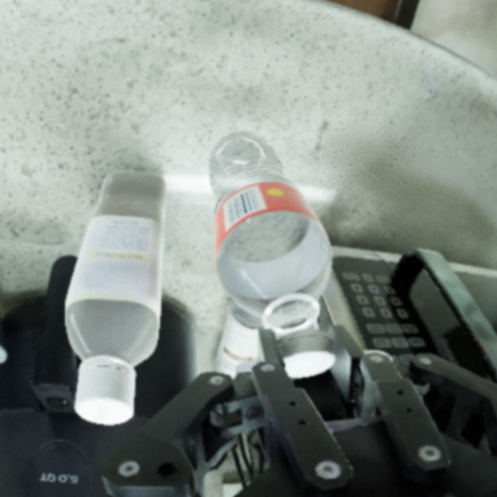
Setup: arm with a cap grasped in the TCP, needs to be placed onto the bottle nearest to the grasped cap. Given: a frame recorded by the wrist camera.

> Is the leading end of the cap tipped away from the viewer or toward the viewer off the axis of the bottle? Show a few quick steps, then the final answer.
If it were straight, the cap would be seen about 56° from end-on
It's seen about 62° from end-on
Its rear end leans 62 - 56 = 6° away from the viewer, so its leading end points toward the viewer
Answer: Toward
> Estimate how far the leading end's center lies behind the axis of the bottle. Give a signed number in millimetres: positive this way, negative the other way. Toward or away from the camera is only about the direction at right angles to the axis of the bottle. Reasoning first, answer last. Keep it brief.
Leading end at (302, 344), bottle at (296, 331)
Gap along the axis ≈ 4.7 mm
Pushed straight on, it lands at (300, 336)
Its miss has a component of 5.7 px away from the viewer
Scale that way ≈ 1.24 px/mm
Offset = 5.7 / 1.24 = 4.6 mm
Answer: 4.6
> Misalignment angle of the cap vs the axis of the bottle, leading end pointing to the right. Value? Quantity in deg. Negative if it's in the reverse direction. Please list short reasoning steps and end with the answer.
Leading end at (302, 344)
10 mm back along its center line: (305, 363)
If it were straight, that would be at (307, 361)
The difference has a component of 2.2 px to the left
At about 2.2 px/mm, that's 2.2 / 2.2 = 1.0 mm
Its rear end leans asin(1.0 / 10) = 6° that way, so its leading end points to the right
Answer: 6
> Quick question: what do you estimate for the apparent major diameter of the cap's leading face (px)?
60 px
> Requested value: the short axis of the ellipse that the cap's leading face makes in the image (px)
28 px
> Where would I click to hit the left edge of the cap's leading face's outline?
(273, 350)
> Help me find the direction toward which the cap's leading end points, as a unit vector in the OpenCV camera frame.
[-0.06, -0.83, 0.55]
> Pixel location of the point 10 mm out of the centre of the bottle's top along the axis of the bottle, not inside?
(301, 348)
